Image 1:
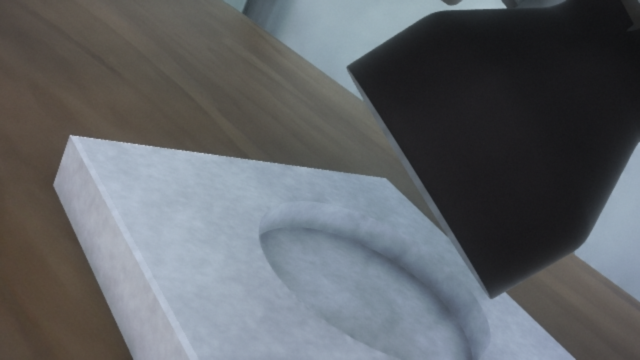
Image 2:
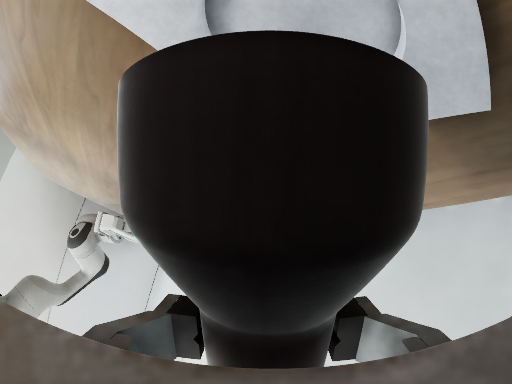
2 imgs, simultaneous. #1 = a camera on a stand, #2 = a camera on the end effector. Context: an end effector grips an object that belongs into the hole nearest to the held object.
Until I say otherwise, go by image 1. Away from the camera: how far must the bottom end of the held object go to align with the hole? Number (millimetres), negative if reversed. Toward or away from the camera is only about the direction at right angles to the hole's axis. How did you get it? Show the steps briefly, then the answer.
Image 1: leading end at [416, 182], hole at [376, 274]
Image 2: leading end at [272, 93], hole at [295, 40]
Let g be the gap along the axis, d the offset away from image 1's camera, and s the offset to the right in image 1
s ≈ -3.3 mm
In image 1 it looks 29.3 mm out along the axis: 0.9 g + 0.44 d = 29.3
In image 2 it looks -1.5 mm across the axis (right is positive): 1.0 d - 0.04 s = -1.5
Solving: g = 33.4 mm, d = -1.6 mm
Final answer: +1.6

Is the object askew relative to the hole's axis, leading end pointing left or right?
left

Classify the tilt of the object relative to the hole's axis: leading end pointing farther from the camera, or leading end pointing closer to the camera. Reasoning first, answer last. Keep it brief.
If it were straight, the object would be seen about 72° from end-on
It's seen about 91° from end-on
Its rear end leans 91 - 72 = 19° farther from the camera, so its leading end points closer to the camera
Final answer: closer

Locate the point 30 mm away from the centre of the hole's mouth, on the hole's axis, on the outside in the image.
[421, 195]

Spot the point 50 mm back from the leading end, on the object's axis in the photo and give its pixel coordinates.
[565, 91]

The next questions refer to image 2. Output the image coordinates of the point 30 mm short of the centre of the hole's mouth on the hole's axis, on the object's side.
[278, 94]

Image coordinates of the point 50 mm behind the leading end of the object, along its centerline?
[269, 266]

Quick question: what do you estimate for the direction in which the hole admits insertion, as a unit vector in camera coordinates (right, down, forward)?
[0.26, -0.90, 0.35]

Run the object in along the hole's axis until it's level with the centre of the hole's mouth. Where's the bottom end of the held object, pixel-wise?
[293, 32]

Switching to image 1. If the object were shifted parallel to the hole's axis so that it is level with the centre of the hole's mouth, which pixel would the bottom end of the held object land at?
[366, 270]
